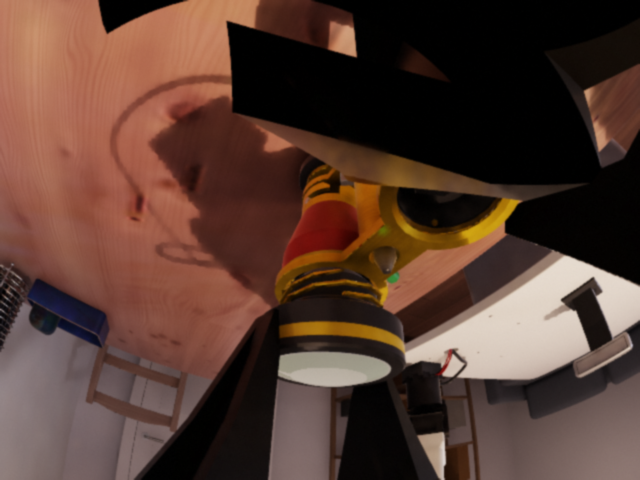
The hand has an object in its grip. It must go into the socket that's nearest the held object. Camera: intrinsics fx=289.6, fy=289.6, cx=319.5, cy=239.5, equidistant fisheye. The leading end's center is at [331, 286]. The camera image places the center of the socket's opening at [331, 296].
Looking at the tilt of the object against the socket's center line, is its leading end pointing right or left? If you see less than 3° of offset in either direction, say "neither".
neither

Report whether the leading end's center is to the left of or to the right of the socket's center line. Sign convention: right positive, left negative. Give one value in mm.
+0.2

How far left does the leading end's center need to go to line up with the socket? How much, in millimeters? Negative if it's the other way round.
+0.2

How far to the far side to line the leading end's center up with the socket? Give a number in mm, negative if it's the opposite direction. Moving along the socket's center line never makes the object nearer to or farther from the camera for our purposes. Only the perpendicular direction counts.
+21.1

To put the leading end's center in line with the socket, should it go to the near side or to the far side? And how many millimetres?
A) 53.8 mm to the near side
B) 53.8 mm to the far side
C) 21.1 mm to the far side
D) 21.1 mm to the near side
C

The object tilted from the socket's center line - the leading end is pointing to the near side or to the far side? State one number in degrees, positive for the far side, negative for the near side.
0

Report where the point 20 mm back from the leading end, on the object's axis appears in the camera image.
[330, 332]

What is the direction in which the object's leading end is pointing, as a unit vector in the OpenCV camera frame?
[0.05, -0.74, 0.67]

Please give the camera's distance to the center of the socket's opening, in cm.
13.8 cm

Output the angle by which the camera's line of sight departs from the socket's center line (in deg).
59

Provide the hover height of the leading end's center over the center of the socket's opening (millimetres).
8.1

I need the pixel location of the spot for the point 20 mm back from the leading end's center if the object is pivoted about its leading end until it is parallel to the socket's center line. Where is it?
[331, 332]

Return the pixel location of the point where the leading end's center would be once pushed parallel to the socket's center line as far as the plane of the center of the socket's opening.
[332, 270]
